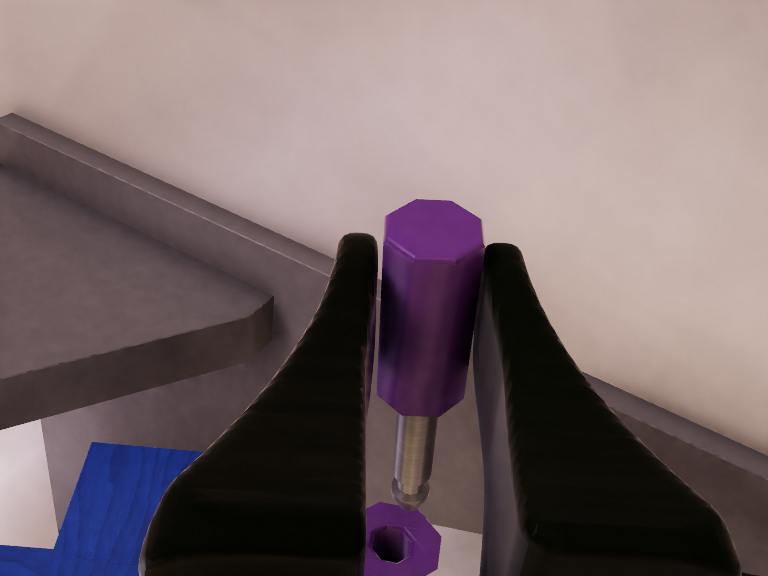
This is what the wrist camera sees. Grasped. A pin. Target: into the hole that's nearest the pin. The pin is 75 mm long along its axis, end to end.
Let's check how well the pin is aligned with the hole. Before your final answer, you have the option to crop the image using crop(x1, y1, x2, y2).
crop(310, 386, 500, 576)
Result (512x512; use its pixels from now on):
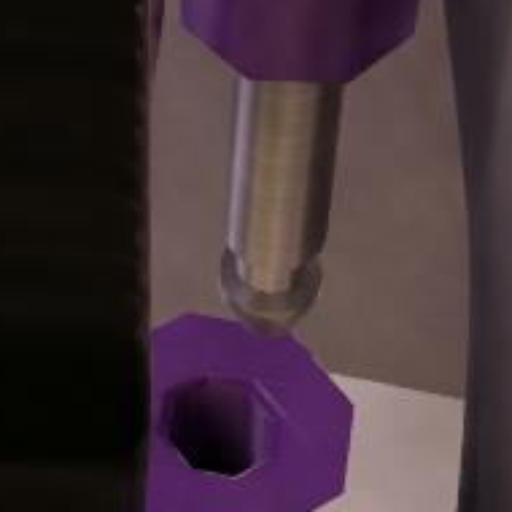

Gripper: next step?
Tilt the pin's rear end 3 degrees to the right and 7 degrees further from the camera, pivoting on its leading end. Move the pin 2.0 mm to the left. Then guide it straight in.

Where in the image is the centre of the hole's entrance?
[221, 424]

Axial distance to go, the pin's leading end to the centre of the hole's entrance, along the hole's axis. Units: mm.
14.0 mm

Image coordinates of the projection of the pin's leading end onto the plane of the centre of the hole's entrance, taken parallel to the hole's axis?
[245, 429]
